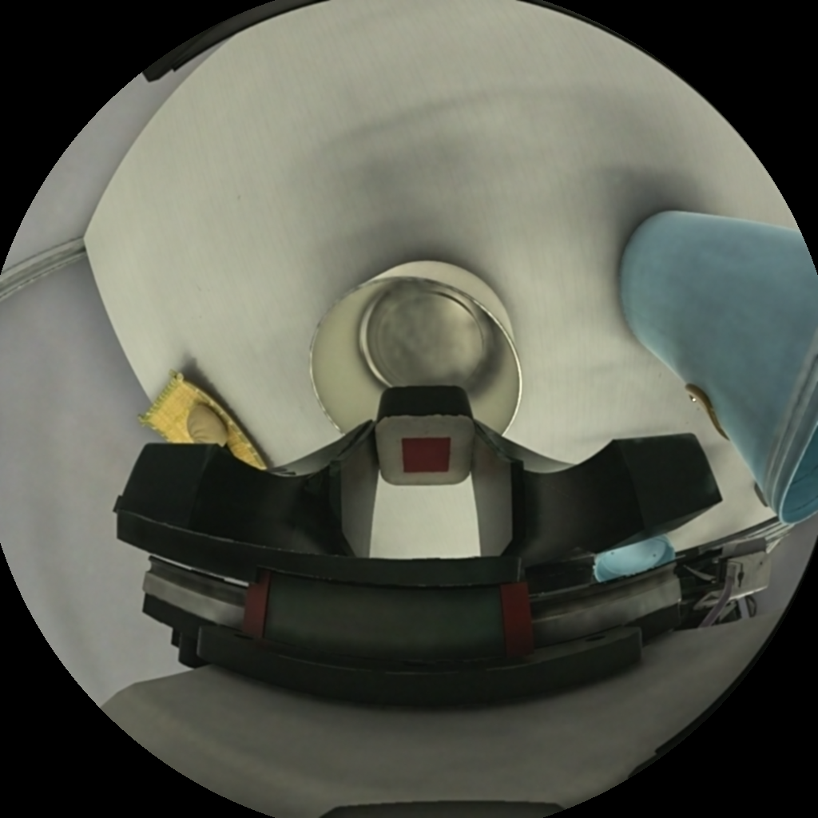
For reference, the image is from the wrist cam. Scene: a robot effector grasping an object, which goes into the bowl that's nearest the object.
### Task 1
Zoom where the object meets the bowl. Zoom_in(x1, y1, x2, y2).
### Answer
zoom_in(190, 150, 620, 580)
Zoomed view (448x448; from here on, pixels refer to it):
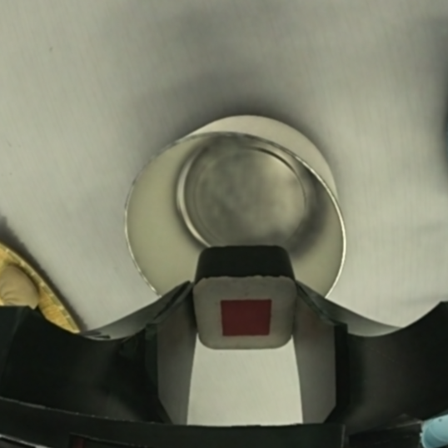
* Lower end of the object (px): (244, 282)
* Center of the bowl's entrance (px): (227, 249)
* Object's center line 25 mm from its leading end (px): (245, 317)
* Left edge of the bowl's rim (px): (126, 212)
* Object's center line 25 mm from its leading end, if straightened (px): (232, 317)
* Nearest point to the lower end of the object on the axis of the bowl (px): (222, 259)
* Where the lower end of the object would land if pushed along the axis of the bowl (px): (247, 271)
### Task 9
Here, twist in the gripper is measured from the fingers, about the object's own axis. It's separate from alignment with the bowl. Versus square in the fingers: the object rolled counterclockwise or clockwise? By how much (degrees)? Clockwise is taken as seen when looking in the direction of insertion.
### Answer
Clockwise, 1.3°
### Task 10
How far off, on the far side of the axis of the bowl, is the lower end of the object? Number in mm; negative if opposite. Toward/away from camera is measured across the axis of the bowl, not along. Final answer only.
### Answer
8
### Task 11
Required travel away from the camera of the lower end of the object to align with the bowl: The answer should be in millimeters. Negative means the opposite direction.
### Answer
-8
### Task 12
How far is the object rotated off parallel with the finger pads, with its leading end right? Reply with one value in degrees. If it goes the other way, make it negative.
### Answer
-0.8
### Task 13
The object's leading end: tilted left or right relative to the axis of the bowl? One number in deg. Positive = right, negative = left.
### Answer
-11.2
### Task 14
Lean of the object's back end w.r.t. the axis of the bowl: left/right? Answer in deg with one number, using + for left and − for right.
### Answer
-11.2
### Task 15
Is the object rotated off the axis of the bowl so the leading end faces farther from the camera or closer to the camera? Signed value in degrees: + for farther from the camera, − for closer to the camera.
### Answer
4.1
